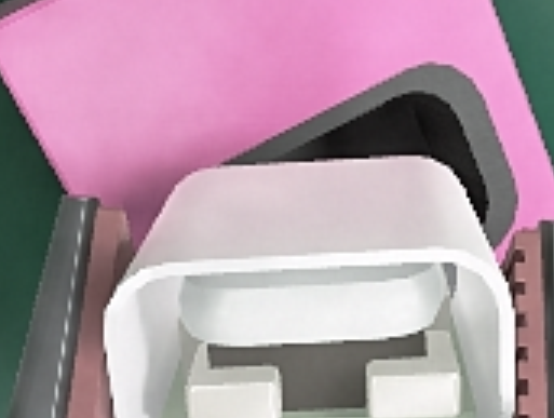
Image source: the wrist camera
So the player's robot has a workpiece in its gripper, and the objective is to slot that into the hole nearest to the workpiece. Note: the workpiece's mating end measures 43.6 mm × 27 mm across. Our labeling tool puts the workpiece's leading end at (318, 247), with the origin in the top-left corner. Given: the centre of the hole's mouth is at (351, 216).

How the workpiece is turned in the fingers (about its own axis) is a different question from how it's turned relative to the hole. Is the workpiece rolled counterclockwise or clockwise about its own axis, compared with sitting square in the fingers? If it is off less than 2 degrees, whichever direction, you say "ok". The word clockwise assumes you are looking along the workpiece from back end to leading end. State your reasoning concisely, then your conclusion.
Across its leading end, its midline runs from (173, 255) to (464, 238)
Square in the fingers, that would run from (172, 239) to (463, 254)
So it's rolled about 6° counterclockwise
Final answer: counterclockwise
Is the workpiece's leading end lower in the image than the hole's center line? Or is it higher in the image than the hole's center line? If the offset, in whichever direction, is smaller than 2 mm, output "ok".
ok
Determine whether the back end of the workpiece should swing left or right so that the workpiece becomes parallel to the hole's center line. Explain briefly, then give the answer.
Leading end at (318, 247)
30 mm back along its center line: (313, 322)
If it were straight, that would be at (378, 311)
The difference has a component of 62.3 px left
At about 7.96 px/mm, that's 62.3 / 7.96 = 7.8 mm
Its back end leans asin(7.8 / 30) = 15° that way, so its leading end points right
Final answer: right
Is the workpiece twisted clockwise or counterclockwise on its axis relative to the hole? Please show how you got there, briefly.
Across its leading end, its midline runs from (173, 255) to (464, 238)
Matched to the hole, that would run from (187, 302) to (453, 189)
So it's rolled about 21° clockwise
Final answer: clockwise
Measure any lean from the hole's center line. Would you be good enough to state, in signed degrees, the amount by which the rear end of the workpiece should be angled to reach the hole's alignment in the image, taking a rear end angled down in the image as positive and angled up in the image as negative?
-2°
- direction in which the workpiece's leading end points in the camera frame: [0.01, -0.36, 0.93]
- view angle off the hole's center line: 21 degrees
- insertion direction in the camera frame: [-0.25, -0.32, 0.91]
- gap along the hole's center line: 19.4 mm
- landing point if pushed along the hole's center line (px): (288, 215)
